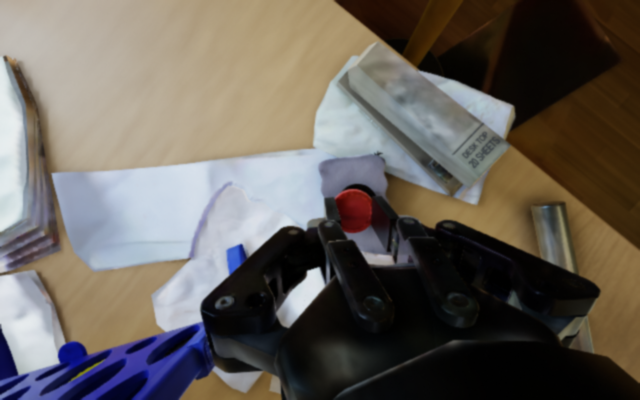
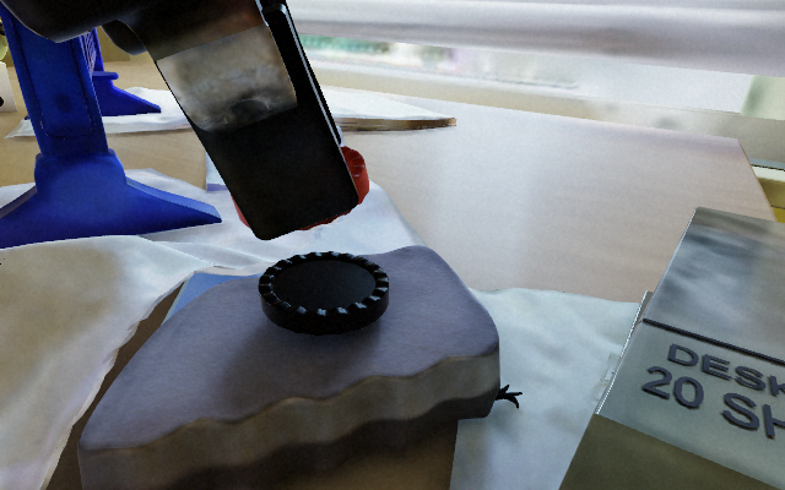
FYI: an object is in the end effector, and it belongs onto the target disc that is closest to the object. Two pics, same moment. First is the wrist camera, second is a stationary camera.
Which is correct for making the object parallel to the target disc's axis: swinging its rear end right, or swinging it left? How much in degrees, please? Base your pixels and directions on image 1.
left, 7°
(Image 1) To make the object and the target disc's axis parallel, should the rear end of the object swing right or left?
left
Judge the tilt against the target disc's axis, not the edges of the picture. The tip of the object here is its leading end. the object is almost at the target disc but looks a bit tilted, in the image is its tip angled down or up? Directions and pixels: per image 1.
its tip is angled up.
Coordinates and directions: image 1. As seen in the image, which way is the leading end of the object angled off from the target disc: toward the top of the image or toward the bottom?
top
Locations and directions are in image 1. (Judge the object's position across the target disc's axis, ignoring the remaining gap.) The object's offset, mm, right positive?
-5.6 mm
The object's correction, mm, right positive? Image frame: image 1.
5.6 mm
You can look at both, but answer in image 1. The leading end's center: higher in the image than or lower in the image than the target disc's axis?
lower
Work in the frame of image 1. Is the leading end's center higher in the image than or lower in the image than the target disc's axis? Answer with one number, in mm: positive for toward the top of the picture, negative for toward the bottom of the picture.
-4.0
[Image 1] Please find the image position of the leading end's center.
(352, 209)
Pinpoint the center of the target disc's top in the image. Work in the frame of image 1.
(357, 203)
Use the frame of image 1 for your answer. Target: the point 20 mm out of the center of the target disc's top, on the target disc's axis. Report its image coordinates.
(360, 204)
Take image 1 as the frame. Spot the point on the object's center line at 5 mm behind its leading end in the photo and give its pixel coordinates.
(354, 211)
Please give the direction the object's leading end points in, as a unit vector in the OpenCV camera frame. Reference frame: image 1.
[-0.06, -0.24, 0.97]
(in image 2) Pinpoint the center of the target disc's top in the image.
(324, 278)
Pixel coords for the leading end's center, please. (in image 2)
(305, 196)
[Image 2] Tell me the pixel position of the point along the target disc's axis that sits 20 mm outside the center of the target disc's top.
(323, 200)
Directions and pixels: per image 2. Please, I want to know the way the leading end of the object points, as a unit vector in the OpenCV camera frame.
[0.14, 0.82, 0.56]
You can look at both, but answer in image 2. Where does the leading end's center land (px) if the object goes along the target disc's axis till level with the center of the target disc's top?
(307, 268)
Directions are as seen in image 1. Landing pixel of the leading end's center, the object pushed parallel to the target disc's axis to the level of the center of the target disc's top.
(350, 208)
